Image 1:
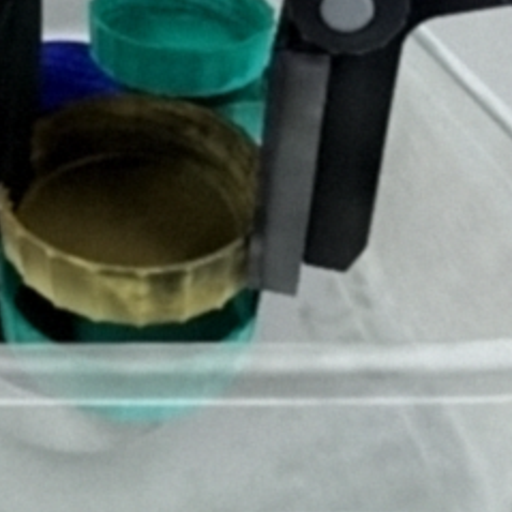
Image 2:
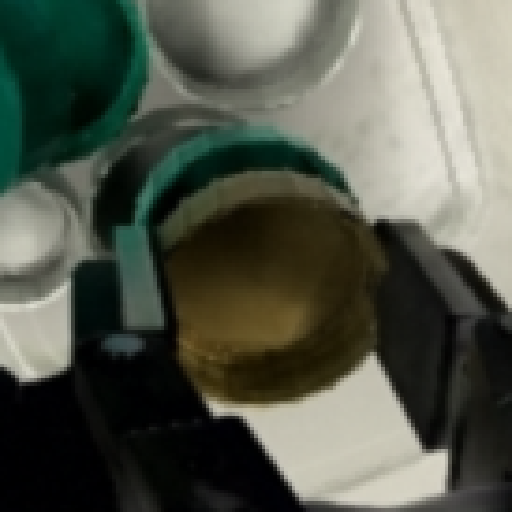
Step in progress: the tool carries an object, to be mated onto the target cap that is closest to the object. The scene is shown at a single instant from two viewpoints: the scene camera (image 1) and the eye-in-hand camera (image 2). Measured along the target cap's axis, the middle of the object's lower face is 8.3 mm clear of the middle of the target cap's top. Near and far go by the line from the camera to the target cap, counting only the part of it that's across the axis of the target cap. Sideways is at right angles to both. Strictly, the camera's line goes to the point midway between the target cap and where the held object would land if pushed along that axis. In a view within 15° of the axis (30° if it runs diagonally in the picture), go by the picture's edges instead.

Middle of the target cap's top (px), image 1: (127, 268)
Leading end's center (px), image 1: (129, 226)
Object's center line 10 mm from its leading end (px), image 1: (130, 176)
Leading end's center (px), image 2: (260, 272)
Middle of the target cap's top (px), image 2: (251, 251)
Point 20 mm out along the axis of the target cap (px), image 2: (273, 304)
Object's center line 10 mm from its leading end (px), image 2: (270, 305)
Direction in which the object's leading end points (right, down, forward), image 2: [-0.04, -0.37, 0.93]
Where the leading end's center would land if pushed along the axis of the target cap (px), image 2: (251, 251)
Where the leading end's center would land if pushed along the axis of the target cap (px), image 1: (127, 268)
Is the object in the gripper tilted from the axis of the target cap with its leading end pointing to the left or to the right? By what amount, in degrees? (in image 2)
Right, 2°
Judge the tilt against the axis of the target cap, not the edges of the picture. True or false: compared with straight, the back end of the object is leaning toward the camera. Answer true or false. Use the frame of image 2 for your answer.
false
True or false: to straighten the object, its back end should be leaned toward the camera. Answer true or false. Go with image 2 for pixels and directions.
true
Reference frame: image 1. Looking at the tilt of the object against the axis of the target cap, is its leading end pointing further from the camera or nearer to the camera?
Further
